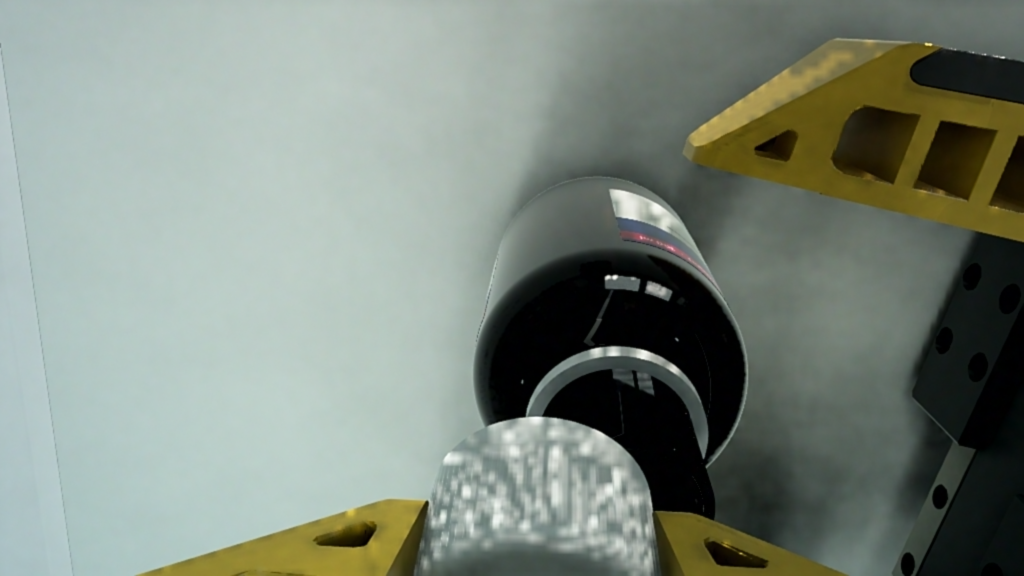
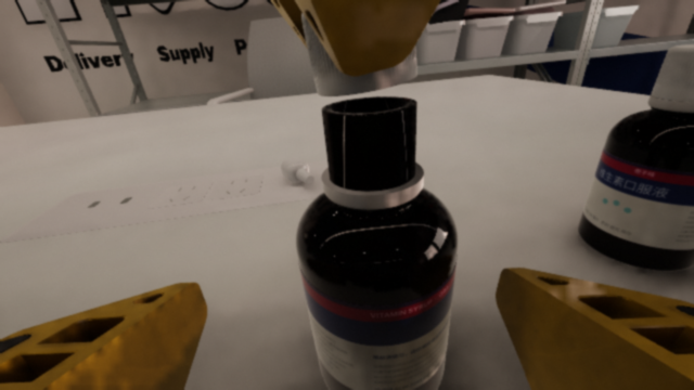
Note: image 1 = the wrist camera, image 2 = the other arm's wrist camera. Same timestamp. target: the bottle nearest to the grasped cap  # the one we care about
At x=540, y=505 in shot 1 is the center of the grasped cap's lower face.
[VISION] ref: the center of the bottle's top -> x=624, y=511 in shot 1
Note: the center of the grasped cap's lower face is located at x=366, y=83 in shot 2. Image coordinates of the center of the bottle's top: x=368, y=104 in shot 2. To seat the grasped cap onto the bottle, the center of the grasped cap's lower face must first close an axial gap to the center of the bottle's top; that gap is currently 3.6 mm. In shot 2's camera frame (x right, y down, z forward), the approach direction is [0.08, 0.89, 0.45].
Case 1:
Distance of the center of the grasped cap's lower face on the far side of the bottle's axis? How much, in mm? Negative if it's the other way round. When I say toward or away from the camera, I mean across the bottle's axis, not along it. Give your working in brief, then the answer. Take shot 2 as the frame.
Shot 2: leading end at x=366, y=83, bottle at x=368, y=104
Shot 1: leading end at x=540, y=505, bottle at x=624, y=511
Let g be the gap along the axis, d the offset away from shot 2's camera, and s the offset to the right in shot 2
s ≈ -0.3 mm
In shot 2 it looks 5.6 mm out along the axis: 0.98 g + 0.18 d = 5.6
In shot 1 it looks -10.3 mm across the axis (right is positive): -0.9 d + 0.43 s = -10.3
Solving: g = 3.6 mm, d = 11.3 mm
So: 11.3
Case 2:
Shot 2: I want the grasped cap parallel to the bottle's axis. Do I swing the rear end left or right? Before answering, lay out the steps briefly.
Leading end at x=366, y=83
10 mm back along its center line: x=360, y=43
If it were straight, that would be at x=364, y=42
The difference has a component of 3.9 px left
At about 3.88 px/mm, that's 3.9 / 3.88 = 1.0 mm
Its rear end leans asin(1.0 / 10) = 6° that way, so its leading end points right
So: right
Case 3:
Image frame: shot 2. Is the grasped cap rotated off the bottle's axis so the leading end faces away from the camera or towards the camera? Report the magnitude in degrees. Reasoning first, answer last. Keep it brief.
If it were straight, the grasped cap would be seen about 83° from end-on
It's seen about 82° from end-on
Its rear end leans 83 - 82 = 1° towards the camera, so its leading end points away from the camera
So: 1° away
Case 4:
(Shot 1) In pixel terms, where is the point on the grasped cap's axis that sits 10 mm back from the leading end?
x=537, y=566
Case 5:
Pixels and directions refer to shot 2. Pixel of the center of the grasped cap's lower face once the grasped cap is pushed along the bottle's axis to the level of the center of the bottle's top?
x=367, y=97
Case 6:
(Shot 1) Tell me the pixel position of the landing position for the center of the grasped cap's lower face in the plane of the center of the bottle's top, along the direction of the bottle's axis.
x=540, y=488
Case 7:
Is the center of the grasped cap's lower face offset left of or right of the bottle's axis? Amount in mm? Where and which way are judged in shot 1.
10.7 mm left
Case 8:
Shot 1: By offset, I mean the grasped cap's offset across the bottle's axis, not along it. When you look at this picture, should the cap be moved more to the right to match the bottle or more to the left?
right
